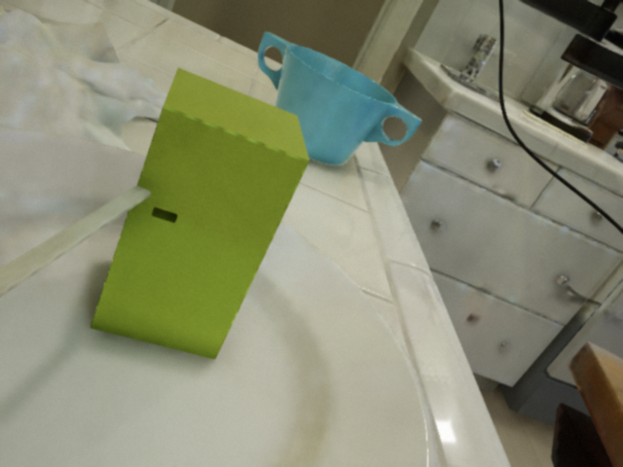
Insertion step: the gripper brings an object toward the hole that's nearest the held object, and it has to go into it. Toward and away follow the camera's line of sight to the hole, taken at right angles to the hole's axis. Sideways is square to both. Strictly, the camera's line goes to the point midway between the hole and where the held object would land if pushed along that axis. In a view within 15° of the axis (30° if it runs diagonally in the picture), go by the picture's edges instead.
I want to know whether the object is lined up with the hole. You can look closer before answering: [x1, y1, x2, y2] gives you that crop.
[50, 90, 210, 250]
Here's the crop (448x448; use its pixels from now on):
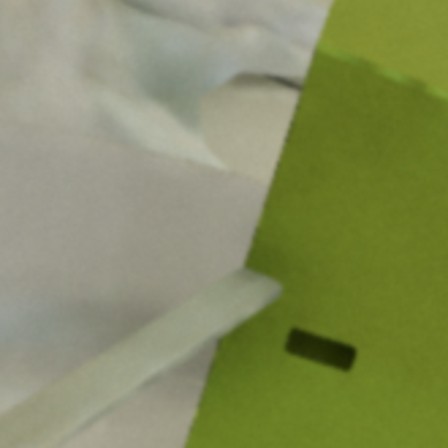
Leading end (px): (261, 280)
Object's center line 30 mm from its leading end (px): (87, 390)
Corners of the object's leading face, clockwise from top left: (240, 265), (285, 284), (282, 295), (238, 276)
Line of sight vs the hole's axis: 29 deg
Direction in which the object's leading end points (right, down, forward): [0.19, -0.36, 0.91]
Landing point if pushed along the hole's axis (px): (263, 274)
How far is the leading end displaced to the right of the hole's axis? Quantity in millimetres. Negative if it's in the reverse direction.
-7.3
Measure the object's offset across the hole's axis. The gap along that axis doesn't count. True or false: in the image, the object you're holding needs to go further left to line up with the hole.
False
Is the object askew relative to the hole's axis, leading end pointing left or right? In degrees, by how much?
Right, 19 deg
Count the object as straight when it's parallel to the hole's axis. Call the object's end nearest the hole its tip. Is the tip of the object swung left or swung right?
It's swung right.
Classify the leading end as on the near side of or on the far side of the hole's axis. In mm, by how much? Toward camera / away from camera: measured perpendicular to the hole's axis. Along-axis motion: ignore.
Near side, 6.4 mm
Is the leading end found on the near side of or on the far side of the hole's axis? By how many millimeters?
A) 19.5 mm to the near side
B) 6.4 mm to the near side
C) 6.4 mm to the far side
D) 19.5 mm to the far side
B
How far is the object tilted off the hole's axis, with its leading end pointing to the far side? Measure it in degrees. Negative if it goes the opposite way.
2
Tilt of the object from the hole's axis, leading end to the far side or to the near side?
Far side
